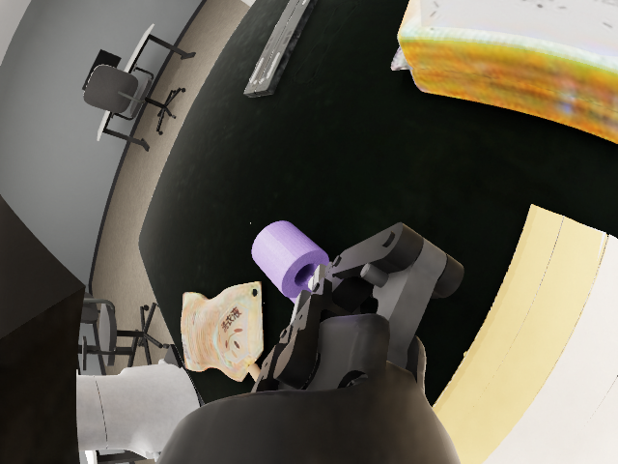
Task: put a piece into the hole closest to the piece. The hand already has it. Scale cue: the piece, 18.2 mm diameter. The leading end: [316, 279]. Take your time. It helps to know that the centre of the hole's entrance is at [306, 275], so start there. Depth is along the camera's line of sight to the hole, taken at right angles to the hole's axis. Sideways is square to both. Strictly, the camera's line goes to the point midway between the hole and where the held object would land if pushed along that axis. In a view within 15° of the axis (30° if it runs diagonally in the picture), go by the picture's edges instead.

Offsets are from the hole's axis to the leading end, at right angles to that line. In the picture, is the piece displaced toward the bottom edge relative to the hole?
No
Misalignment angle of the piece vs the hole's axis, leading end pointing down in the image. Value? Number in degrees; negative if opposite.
-2
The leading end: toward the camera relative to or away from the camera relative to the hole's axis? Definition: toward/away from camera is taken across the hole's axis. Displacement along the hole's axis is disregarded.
toward
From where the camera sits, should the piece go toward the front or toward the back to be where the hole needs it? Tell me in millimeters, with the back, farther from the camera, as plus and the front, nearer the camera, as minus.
+6 mm
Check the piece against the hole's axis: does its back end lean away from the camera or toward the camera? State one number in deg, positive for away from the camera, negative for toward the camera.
6
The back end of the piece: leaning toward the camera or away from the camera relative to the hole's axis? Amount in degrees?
away, 6°
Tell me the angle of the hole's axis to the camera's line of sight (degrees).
56°
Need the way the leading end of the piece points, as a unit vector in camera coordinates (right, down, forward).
[-0.62, -0.56, 0.55]
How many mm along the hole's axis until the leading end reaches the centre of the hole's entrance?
12 mm
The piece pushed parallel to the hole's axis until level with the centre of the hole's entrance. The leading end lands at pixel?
[305, 268]
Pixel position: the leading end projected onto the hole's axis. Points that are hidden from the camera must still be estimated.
[316, 285]
